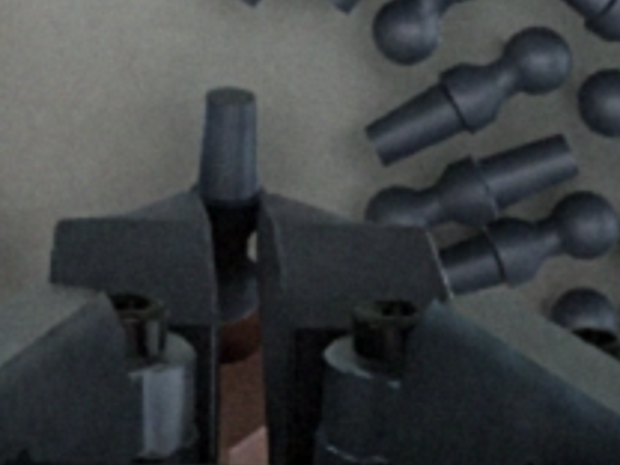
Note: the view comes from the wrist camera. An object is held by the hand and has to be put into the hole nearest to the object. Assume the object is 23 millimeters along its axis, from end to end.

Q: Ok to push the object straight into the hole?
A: No. Tilt the object's rear end 14° toward the camera, pivoting on its leading end. Shift the object 2 mm toward the camera. Then slide it straight in.
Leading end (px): [224, 319]
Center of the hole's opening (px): [219, 334]
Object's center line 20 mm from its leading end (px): [230, 126]
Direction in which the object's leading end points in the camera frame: [-0.01, 0.97, 0.23]
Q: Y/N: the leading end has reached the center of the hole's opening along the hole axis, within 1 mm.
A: Yes
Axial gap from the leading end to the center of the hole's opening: 0 mm
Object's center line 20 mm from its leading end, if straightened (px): [232, 152]
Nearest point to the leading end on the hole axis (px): [219, 332]
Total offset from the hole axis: 2 mm
